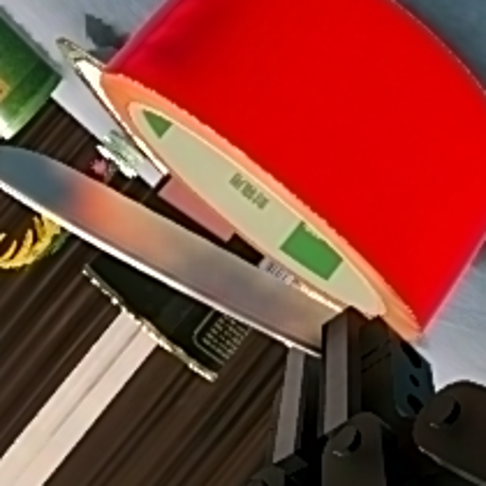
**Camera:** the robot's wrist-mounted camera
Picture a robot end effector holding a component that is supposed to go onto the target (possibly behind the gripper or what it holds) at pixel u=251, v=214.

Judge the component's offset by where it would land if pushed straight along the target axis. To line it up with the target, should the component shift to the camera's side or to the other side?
the camera's side
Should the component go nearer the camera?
Yes
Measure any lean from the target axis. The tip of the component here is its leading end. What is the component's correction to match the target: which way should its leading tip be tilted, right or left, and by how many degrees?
Right, 12 degrees
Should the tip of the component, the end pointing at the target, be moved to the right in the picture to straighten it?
Yes
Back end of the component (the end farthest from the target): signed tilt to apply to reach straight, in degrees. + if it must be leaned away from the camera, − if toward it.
-3°
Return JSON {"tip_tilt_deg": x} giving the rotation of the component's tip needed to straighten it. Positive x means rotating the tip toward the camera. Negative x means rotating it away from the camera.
{"tip_tilt_deg": -3}
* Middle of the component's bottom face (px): (204, 244)
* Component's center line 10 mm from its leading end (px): (188, 275)
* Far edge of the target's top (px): (234, 231)
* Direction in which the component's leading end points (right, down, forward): [0.45, -0.86, 0.22]
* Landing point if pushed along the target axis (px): (228, 215)
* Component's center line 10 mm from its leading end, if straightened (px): (182, 271)
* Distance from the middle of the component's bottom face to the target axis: 28 mm
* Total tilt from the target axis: 12°
